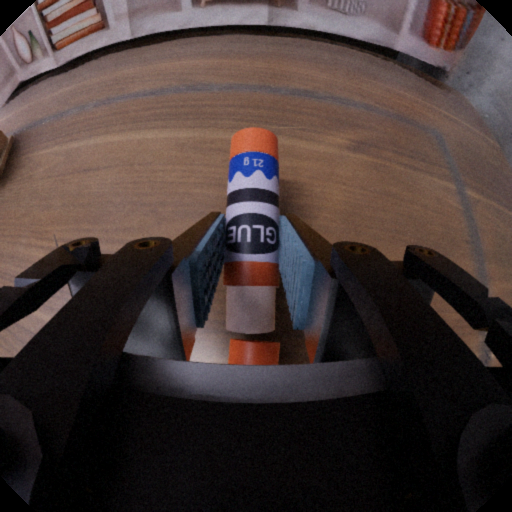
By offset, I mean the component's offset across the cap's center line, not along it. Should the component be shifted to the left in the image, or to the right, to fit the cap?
It should be shifted to the right.
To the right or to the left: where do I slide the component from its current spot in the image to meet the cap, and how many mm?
To the right, 2.9 mm
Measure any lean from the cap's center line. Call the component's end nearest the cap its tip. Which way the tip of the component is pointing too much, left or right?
It points too much to the right.
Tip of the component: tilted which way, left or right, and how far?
4° to the right
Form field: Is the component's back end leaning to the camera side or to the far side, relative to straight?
The back end leans 12° to the camera side.
